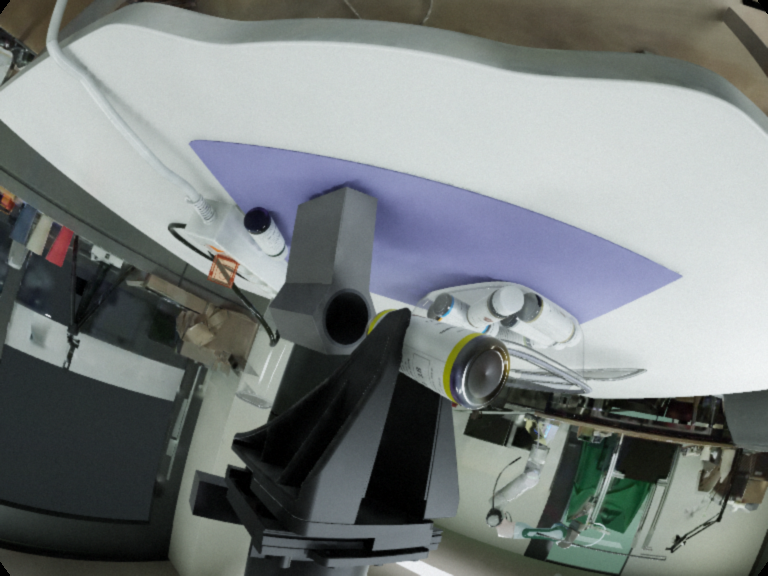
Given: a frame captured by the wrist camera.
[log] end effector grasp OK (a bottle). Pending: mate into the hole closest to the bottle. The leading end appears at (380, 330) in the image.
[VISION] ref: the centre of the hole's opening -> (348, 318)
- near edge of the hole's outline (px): (326, 314)
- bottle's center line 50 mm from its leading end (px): (446, 358)
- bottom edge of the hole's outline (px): (343, 344)
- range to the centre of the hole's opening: 17.7 cm
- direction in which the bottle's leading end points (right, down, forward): [-0.47, -0.09, 0.88]
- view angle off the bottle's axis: 30 degrees
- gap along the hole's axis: 27.7 mm
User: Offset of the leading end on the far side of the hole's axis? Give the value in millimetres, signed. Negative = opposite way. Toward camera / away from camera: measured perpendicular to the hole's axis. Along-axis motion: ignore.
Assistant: -0.6
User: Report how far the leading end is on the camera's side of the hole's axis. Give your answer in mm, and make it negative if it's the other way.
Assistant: 0.6
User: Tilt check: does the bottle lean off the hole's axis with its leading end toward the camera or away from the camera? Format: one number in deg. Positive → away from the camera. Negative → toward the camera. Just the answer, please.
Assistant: 13
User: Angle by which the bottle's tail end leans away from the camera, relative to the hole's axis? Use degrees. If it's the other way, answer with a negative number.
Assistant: -13
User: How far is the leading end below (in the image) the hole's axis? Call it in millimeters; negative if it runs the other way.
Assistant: 3.1
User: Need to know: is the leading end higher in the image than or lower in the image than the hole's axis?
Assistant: lower
